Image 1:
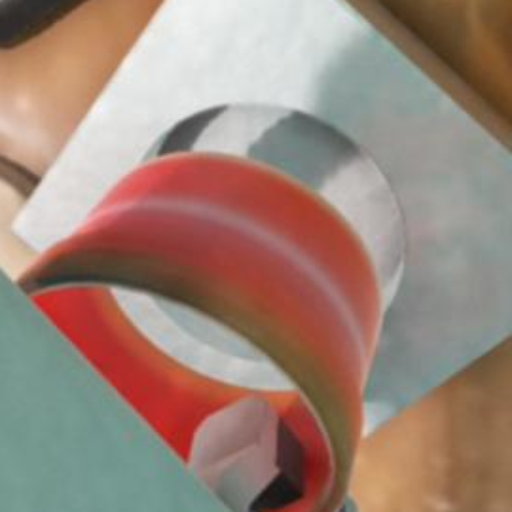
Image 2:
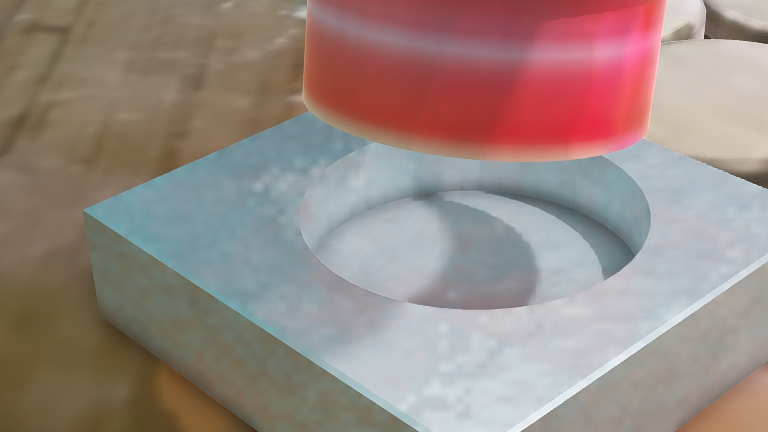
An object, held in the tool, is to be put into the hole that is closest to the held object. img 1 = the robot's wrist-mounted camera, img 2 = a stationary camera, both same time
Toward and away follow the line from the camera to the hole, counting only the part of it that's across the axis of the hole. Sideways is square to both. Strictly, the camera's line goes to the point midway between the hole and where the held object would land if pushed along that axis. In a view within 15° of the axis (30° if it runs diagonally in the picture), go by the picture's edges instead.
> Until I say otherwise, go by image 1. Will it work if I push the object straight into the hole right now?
Not yet. Tilt the object's tail end 12 deg closer to the camera, pivoting on its leading end. Then guide it straight in.
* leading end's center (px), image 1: (229,285)
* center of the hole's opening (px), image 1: (257,243)
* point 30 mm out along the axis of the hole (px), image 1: (222,304)
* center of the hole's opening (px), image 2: (473,208)
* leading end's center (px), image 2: (474,105)
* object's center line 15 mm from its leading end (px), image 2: (482,27)
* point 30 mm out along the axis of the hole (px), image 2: (474,72)
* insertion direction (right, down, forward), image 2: [0.03, 0.85, 0.52]
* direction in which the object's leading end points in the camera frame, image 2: [-0.07, 0.93, 0.36]
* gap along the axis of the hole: 0.0235 m
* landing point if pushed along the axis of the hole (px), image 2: (474,211)
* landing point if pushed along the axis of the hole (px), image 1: (256,240)
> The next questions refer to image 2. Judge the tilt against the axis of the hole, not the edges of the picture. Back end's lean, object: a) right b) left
a
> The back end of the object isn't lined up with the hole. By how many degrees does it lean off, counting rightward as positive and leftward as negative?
+5°
